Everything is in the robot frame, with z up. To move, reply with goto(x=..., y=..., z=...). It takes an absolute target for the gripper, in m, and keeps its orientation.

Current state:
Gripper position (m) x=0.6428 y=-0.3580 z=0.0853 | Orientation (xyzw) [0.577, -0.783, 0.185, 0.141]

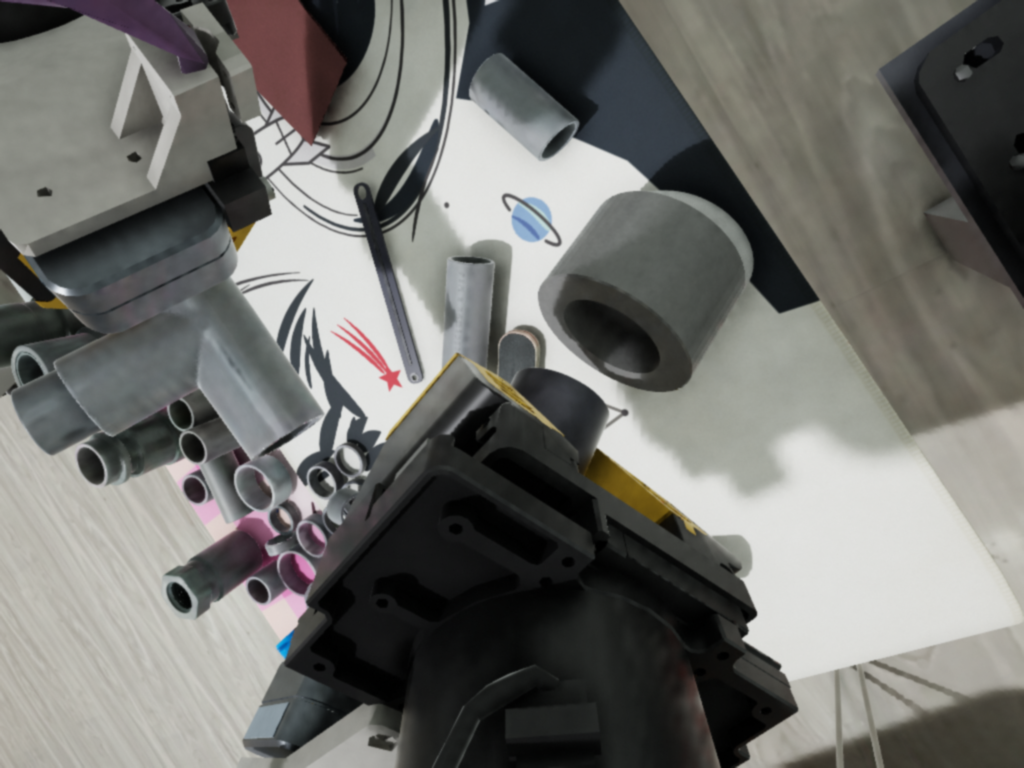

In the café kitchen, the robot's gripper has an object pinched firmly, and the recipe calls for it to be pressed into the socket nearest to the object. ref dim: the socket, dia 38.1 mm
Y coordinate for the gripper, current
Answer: -0.3580 m
